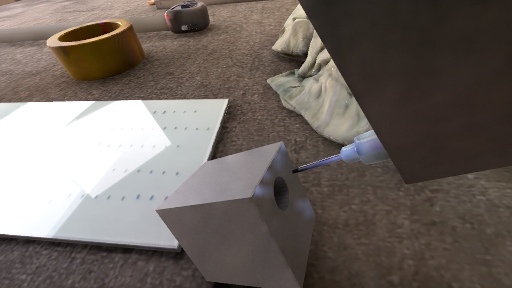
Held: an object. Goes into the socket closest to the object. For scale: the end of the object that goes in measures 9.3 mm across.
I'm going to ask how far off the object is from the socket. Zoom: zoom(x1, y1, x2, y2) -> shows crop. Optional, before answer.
zoom(260, 60, 450, 250)
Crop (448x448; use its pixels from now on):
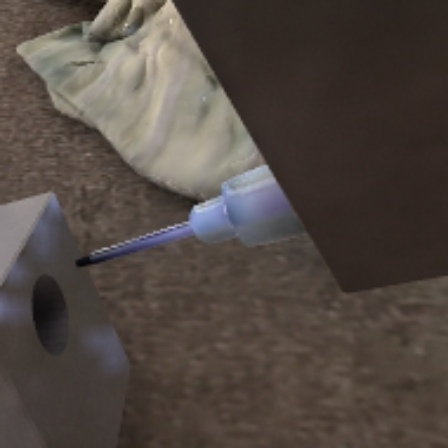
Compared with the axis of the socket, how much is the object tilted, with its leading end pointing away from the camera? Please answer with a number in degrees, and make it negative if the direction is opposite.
+8
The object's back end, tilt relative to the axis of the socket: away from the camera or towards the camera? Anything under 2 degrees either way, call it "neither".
towards
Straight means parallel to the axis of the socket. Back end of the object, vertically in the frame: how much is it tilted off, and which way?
6°, up
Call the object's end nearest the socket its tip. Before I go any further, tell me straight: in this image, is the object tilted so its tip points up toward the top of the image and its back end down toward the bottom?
No
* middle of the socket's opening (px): (51, 314)
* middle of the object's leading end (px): (75, 264)
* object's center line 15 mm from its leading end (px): (168, 235)
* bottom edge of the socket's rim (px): (58, 355)
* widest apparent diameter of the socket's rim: 82 px
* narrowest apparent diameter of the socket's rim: 35 px
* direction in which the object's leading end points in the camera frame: [-0.73, 0.34, 0.59]
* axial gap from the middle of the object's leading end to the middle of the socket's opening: 5 mm
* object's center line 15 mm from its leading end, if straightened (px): (175, 245)
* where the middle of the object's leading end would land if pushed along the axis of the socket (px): (44, 270)
